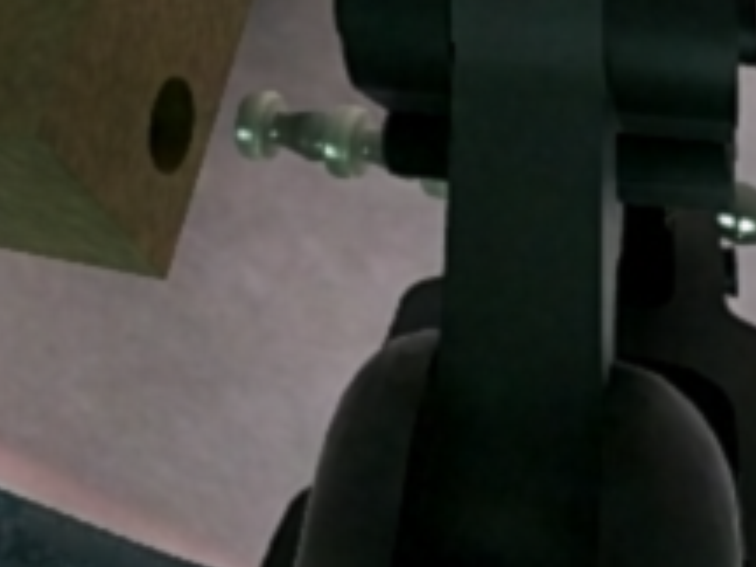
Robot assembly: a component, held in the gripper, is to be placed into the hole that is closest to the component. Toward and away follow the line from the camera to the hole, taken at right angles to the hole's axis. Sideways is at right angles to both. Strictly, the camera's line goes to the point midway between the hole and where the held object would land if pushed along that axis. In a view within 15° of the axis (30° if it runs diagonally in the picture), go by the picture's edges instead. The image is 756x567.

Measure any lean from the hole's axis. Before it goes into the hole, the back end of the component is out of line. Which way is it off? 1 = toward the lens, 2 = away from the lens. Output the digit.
1
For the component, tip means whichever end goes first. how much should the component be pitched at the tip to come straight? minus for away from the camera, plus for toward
+5°
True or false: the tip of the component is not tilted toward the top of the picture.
False
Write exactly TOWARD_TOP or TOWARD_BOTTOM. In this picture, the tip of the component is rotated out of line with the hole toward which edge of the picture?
TOWARD_TOP
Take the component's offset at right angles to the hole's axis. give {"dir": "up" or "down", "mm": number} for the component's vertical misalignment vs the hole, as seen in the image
{"dir": "up", "mm": 1.8}
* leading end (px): (248, 123)
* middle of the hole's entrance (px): (172, 124)
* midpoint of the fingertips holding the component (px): (621, 205)
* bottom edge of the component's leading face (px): (243, 158)
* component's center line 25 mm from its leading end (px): (382, 147)
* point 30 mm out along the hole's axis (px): (328, 143)
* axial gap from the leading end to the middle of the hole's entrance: 15.7 mm
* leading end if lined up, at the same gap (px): (251, 134)
